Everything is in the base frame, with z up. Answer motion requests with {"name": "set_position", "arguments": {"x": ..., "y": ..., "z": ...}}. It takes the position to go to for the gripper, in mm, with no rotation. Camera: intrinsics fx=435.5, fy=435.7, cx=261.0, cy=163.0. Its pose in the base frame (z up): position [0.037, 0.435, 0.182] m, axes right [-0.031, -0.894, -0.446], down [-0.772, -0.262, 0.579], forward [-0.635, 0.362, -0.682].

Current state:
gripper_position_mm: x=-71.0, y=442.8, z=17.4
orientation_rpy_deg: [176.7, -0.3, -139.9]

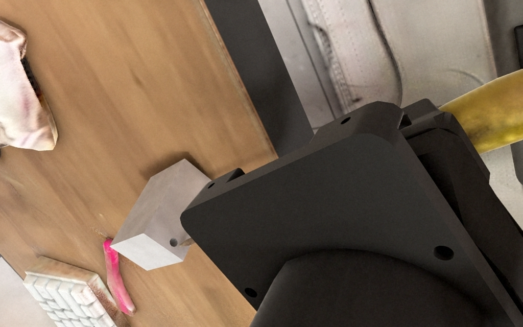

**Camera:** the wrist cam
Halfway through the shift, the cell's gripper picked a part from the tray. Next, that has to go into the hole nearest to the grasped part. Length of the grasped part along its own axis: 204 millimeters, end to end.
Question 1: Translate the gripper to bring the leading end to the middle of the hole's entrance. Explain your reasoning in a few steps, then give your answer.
Now at x=-71.0, y=442.8, z=17.4
Move by x=3.4, y=3.1, z=1.8
x: -71.0 + 3.4 = -67.6
y: 442.8 + 3.1 = 445.9
z: 17.4 + 1.8 = 19.2
Answer: {"name": "set_position", "arguments": {"x": -67.6, "y": 445.9, "z": 19.2}}

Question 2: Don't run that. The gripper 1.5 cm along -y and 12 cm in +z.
{"name": "set_position", "arguments": {"x": -71.0, "y": 427.8, "z": 137.4}}
